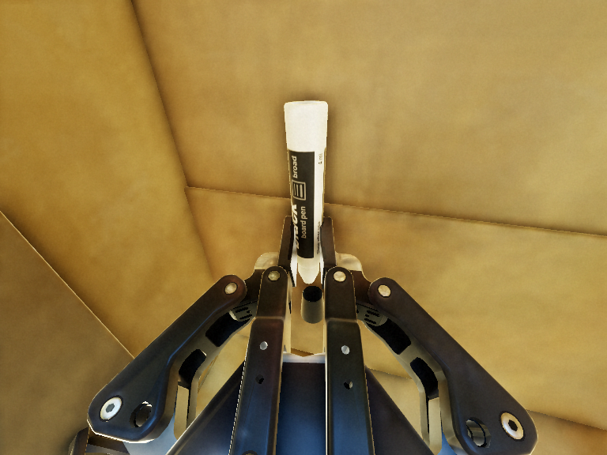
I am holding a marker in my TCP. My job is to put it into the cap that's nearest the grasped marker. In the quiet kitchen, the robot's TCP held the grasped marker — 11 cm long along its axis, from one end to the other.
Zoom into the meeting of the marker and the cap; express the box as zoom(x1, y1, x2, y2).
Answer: zoom(260, 210, 360, 310)
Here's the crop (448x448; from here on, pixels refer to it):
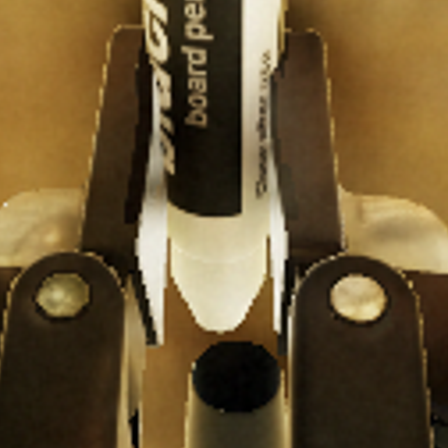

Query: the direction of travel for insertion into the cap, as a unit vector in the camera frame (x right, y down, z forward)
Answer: [0.03, 0.83, 0.55]

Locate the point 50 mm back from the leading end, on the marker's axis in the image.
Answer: (215, 50)

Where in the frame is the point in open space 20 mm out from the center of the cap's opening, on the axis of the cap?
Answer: (235, 290)

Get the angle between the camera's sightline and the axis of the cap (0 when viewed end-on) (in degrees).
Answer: 39°

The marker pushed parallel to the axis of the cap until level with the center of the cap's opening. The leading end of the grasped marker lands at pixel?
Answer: (220, 365)

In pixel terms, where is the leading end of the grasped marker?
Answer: (219, 311)

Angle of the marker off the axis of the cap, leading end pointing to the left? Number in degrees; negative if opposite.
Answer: 0

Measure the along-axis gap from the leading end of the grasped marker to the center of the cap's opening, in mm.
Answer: 12.8 mm

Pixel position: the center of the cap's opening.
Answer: (236, 376)
